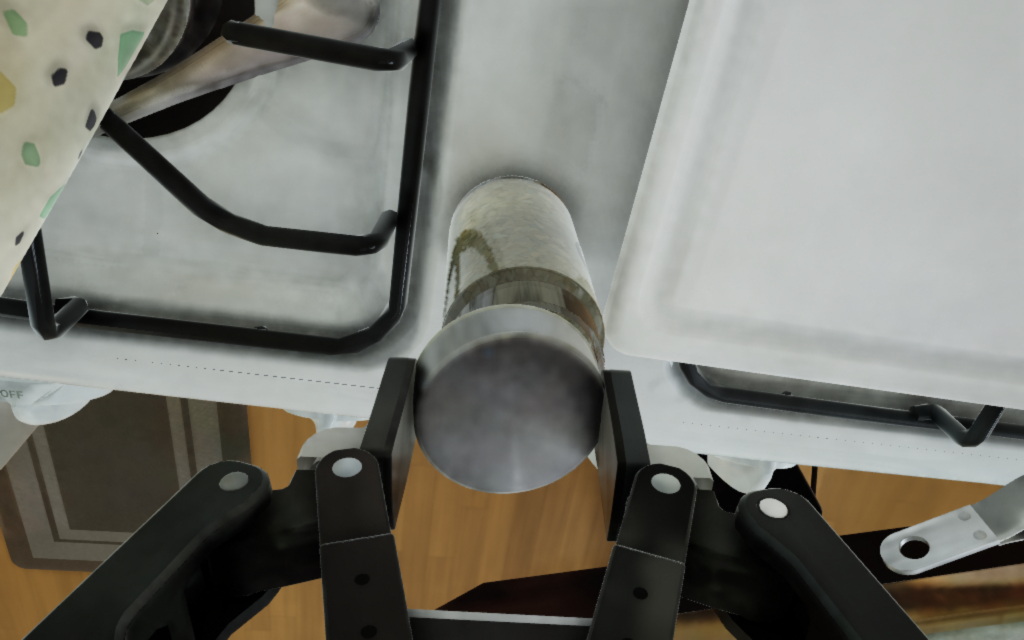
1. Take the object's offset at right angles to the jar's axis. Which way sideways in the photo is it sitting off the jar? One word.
left

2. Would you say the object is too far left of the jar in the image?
Yes

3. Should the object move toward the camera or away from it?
toward

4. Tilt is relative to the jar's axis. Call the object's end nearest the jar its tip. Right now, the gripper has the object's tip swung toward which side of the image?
Left
